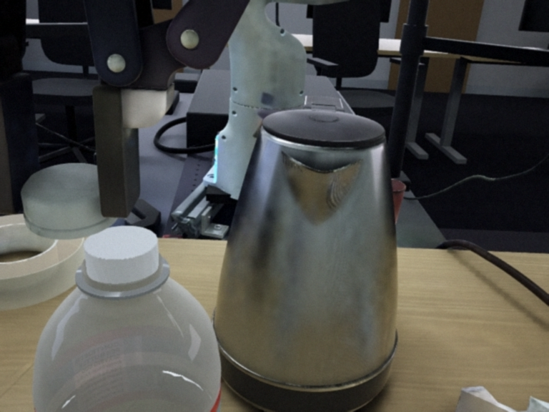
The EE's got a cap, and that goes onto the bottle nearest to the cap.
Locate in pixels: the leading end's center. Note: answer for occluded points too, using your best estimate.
[74, 213]
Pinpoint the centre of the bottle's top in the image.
[121, 241]
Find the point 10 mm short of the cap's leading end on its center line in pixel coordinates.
[69, 186]
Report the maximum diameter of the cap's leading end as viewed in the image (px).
96 px
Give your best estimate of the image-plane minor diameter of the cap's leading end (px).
48 px
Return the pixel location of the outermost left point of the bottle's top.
[83, 245]
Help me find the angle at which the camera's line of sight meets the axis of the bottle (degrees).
62 degrees
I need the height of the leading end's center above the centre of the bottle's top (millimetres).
7 mm
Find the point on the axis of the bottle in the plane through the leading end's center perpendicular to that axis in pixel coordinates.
[119, 222]
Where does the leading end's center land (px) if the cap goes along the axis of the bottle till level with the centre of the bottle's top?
[76, 232]
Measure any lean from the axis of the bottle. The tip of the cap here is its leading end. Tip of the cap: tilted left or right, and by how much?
Right by 2°
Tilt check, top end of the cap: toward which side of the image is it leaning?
Left
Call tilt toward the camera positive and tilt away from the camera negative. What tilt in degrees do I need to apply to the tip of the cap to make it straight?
+8°
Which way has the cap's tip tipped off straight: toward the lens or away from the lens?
Away from the lens, by 8°.
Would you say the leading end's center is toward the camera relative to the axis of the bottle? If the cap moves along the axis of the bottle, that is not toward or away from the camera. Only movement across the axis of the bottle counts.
no
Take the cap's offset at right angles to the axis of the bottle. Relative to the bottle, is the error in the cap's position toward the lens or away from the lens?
Away from the lens
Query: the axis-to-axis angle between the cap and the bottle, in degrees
8 degrees
